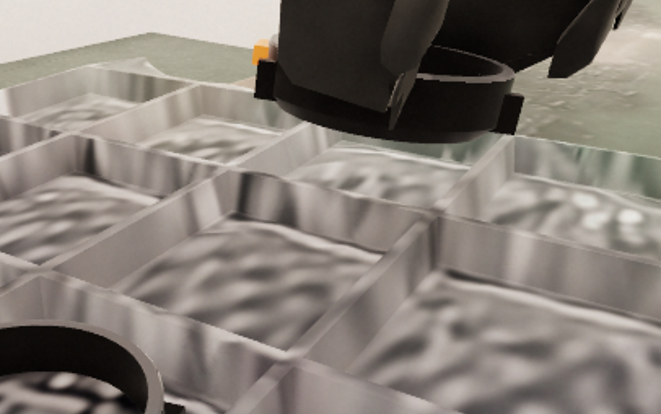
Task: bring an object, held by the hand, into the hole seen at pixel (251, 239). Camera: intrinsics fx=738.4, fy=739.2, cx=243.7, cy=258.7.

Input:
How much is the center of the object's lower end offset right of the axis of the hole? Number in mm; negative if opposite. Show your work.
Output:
Leading end at [378, 113], hole at [251, 239]
Gap along the axis ≈ 28.4 mm
Pushed straight in, it lands at [368, 241]
Its miss has a component of 117.4 px right
Scale that way ≈ 4.61 px/mm
Offset = 117.4 / 4.61 = 25.5 mm
Final answer: 25.5
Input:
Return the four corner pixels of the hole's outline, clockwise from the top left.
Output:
[49, 270], [228, 170], [425, 213], [286, 352]
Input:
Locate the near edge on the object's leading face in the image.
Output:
[388, 142]
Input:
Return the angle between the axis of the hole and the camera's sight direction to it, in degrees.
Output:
64
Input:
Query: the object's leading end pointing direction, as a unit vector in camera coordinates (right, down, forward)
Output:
[-0.11, 0.90, 0.41]
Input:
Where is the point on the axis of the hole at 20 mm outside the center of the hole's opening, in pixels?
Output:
[250, 152]
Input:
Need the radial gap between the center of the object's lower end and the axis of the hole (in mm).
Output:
25.5
